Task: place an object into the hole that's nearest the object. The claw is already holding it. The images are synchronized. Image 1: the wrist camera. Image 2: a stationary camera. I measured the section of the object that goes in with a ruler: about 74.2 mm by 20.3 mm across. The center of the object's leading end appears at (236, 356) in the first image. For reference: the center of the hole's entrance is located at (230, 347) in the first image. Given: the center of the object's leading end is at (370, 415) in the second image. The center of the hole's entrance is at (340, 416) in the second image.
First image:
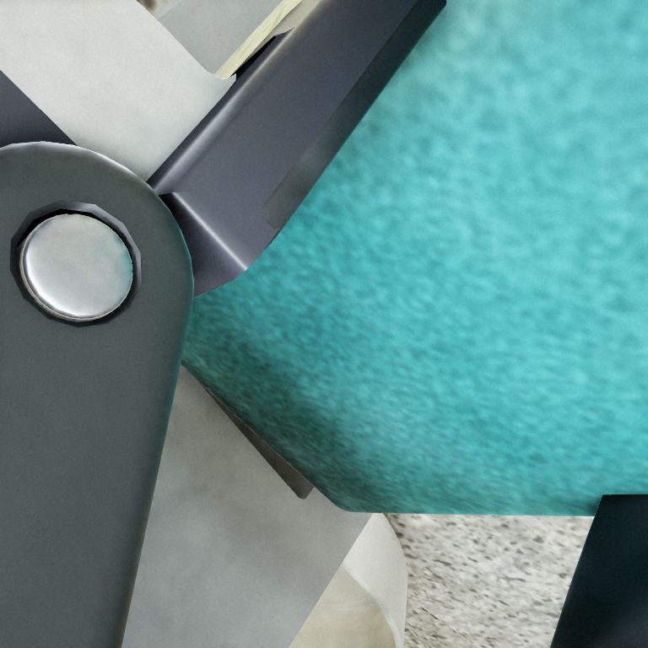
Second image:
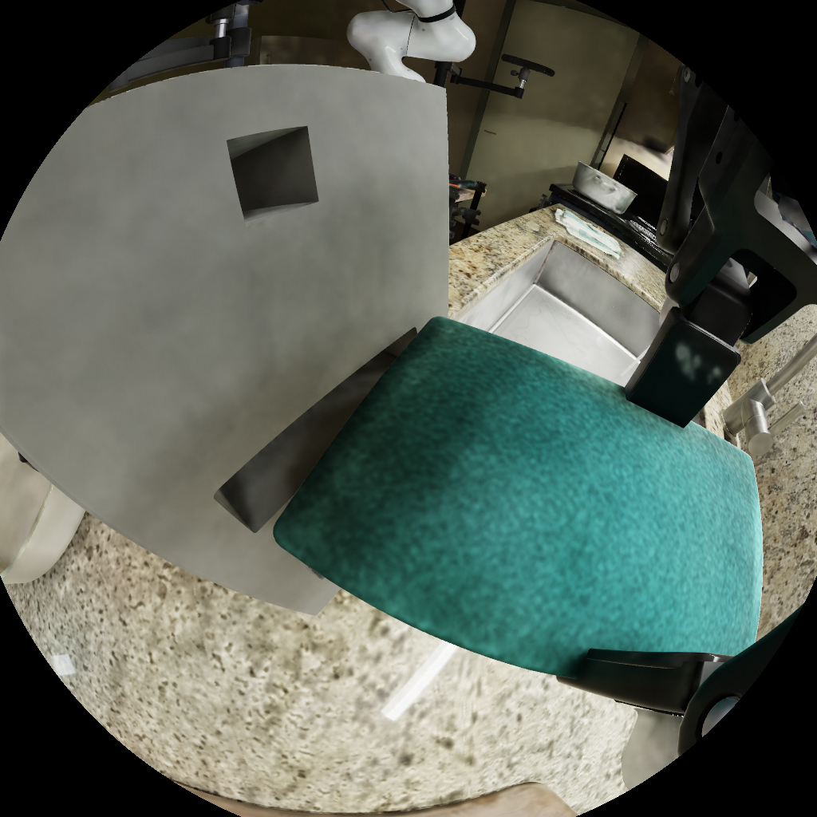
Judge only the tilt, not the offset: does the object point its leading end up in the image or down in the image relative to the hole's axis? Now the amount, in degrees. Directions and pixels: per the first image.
11.3 degrees down
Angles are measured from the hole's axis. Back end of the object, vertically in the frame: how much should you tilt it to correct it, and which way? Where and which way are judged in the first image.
11.3°, down
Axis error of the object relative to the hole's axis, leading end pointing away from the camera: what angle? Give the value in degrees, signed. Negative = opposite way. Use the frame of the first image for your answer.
+3.3
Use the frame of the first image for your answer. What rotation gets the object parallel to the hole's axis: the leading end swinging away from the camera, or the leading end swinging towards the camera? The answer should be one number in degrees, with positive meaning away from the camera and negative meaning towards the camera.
-3.3
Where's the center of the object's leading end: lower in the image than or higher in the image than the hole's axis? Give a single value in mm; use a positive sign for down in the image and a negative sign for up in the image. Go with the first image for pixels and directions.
+1.7
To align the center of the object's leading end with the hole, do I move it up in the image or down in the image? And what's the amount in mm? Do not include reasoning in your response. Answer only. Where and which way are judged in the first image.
1.7 mm up
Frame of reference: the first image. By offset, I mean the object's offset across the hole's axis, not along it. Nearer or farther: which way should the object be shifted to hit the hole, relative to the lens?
Farther
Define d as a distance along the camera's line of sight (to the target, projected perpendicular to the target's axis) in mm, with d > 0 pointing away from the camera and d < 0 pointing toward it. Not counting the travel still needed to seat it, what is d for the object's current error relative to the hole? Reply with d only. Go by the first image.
-4.6
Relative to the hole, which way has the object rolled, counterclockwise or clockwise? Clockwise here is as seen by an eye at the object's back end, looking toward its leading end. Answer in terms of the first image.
counterclockwise
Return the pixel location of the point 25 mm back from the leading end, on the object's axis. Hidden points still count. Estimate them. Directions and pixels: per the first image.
(316, 329)
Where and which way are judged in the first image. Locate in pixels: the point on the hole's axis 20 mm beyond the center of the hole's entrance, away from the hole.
(291, 349)
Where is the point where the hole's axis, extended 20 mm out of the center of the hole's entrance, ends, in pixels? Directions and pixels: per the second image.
(401, 453)
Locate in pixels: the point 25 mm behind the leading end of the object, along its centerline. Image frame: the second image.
(468, 457)
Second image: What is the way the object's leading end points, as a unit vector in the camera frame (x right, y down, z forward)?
[-0.89, -0.37, 0.26]
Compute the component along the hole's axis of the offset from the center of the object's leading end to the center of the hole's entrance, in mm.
9.4
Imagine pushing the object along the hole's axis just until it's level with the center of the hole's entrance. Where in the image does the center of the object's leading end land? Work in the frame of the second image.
(343, 399)
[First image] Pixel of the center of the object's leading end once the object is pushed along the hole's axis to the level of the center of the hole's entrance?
(209, 354)
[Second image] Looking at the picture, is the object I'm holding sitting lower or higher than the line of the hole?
higher
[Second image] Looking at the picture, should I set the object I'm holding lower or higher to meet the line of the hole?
lower
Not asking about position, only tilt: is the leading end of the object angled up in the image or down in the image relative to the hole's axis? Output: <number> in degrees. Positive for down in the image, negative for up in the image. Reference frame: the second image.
+5.9
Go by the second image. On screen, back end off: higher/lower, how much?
Higher, 5.9°
